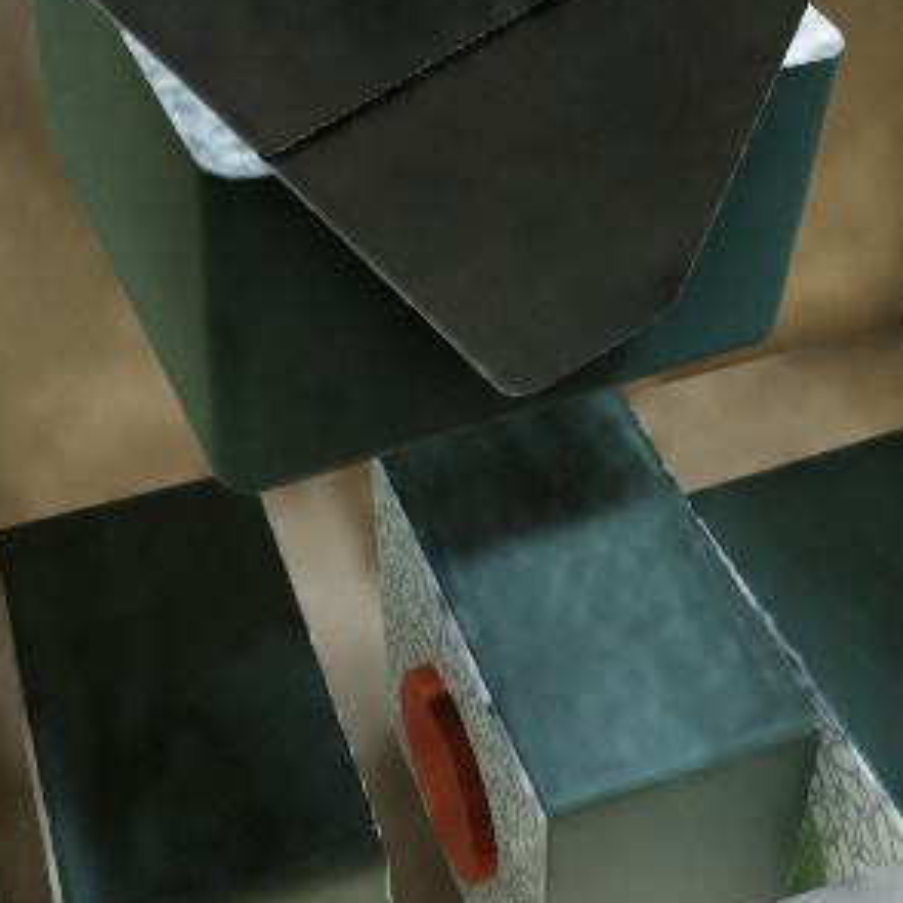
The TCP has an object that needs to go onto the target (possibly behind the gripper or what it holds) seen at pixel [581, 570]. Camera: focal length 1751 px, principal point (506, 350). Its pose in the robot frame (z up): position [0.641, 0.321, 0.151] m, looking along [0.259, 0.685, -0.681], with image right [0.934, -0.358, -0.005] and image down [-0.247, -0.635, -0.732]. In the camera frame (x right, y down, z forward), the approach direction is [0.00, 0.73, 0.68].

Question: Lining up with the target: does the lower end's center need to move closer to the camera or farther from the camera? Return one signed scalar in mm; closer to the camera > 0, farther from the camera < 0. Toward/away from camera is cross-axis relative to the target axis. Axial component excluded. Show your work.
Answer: Lower end at (395, 246), target at (581, 570)
Gap along the axis ≈ 25.9 mm
Pushed straight on, it lands at (412, 510)
Its miss has a component of 62.1 px farther from the camera
Scale that way ≈ 10.2 px/mm
Offset = 62.1 / 10.2 = 6.1 mm
So: 6.1
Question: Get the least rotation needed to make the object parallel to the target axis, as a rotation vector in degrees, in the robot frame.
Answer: [-1, -5, 0]
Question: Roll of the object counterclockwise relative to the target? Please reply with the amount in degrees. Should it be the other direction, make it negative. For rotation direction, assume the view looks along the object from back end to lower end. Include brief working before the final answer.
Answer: Across its lower end, its midline runs from (122, 310) to (638, 190)
Matched to the target, that would run from (116, 294) to (647, 203)
So it's rolled about 5° counterclockwise
So: 5
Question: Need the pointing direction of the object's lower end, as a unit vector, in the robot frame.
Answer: [-0.09, 0.02, -1.00]
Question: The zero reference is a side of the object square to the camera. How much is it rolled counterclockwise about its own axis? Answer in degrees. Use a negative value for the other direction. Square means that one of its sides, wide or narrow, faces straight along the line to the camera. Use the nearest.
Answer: 25
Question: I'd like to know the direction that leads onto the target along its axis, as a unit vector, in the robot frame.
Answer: [0.00, 0.00, -1.00]
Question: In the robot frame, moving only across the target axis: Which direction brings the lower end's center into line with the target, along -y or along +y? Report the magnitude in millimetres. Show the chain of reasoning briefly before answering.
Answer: Move right ≈ 12.5 mm, along [0.94, -0.34, 0.00]
Move farther from the camera ≈ -6.1 mm, along [0.34, 0.94, 0.00]
y: 12.5 × -0.34 + -6.1 × 0.94 = -10.0 mm
So: -y, 10.0 mm
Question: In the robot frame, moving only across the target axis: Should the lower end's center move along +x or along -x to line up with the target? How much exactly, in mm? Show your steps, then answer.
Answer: Move right ≈ 12.5 mm, along [0.94, -0.34, 0.00]
Move farther from the camera ≈ -6.1 mm, along [0.34, 0.94, 0.00]
x: 12.5 × 0.94 + -6.1 × 0.34 = 9.7 mm
So: +x, 9.7 mm
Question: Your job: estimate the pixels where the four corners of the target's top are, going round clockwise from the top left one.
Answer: (365, 441), (615, 373), (832, 720), (537, 821)
